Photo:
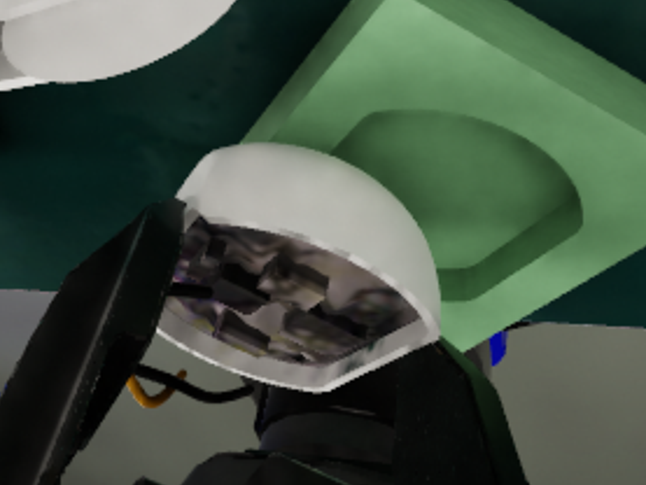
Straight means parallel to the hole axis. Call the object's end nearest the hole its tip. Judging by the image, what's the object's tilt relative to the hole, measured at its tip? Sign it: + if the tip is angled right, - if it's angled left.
3°

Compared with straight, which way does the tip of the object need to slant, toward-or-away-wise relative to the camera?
Away from the camera

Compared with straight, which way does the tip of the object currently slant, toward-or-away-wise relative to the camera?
Toward the camera

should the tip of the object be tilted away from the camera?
yes

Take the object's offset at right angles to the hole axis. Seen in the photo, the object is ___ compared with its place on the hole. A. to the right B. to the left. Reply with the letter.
B

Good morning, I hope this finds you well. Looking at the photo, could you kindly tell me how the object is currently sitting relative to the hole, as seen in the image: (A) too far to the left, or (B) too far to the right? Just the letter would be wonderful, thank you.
A

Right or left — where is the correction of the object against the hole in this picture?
Right
